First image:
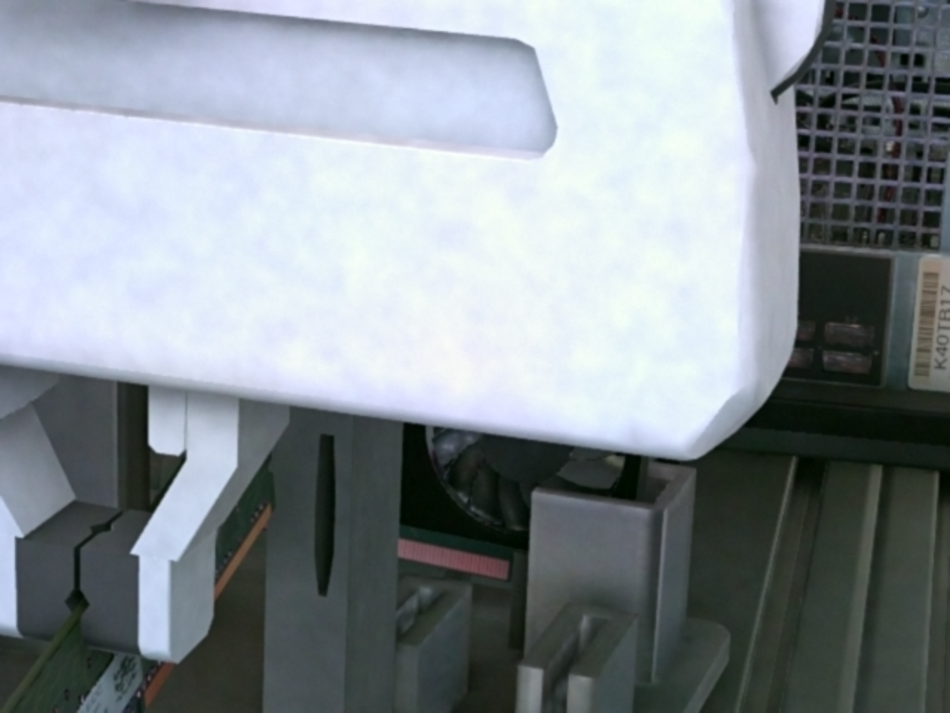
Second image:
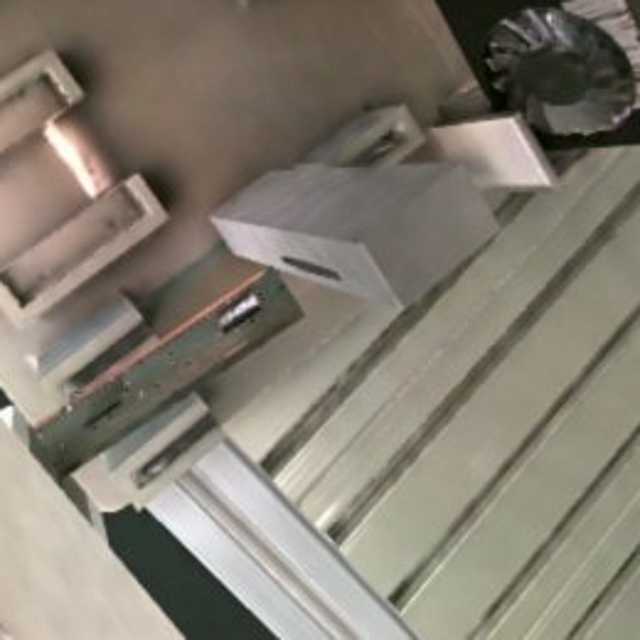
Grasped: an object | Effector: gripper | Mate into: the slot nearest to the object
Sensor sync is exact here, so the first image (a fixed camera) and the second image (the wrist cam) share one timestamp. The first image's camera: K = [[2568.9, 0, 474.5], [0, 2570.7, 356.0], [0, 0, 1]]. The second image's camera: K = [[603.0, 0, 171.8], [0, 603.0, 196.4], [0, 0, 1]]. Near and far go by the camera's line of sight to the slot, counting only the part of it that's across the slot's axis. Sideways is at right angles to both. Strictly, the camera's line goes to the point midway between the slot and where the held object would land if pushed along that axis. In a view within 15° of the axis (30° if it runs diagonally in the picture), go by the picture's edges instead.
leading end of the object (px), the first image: [266, 434]
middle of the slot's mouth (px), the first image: [325, 516]
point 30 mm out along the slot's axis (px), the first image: [261, 573]
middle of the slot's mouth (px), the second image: [307, 267]
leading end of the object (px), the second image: [287, 286]
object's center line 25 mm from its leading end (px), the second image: [191, 351]
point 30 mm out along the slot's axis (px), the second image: [213, 341]
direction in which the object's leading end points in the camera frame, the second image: [0.82, -0.57, -0.07]
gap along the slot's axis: 12.0 mm
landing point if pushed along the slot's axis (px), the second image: [329, 253]
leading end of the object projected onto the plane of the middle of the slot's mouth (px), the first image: [292, 414]
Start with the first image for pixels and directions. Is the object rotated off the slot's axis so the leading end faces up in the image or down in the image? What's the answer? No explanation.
up
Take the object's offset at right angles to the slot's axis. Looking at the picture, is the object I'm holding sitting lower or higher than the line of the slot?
higher
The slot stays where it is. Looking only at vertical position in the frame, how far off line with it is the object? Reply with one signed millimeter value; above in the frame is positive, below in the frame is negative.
+18.8 mm
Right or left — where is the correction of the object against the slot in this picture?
Right
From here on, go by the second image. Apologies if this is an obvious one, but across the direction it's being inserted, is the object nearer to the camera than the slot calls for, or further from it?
nearer
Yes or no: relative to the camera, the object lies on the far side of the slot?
No
